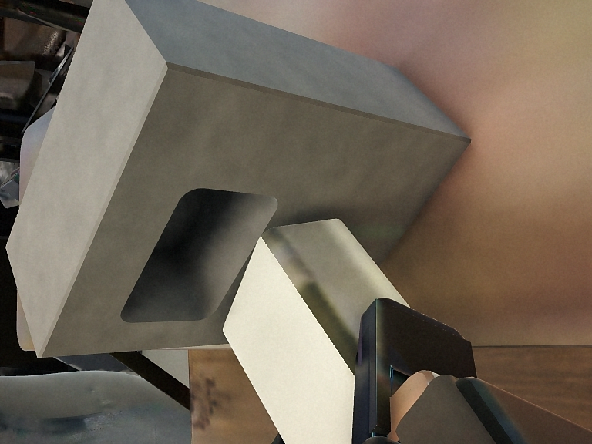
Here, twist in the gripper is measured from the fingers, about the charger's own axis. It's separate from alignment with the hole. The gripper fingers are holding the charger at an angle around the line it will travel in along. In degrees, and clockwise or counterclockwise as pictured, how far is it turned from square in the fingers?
9 degrees, counterclockwise
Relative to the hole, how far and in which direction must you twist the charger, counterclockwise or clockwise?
Twist it 12° clockwise.
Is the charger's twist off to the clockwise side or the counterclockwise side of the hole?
counterclockwise
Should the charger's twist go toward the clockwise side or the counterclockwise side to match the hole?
clockwise
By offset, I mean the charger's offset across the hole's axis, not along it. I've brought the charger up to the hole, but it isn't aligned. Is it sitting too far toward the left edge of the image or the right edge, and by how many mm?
The right edge, 14.1 mm
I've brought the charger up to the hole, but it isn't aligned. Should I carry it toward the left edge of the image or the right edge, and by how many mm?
The left edge, 14.1 mm
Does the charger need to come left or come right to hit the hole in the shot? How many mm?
Left, 14.1 mm
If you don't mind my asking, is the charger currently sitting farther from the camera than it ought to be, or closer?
farther
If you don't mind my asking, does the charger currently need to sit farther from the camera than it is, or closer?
closer
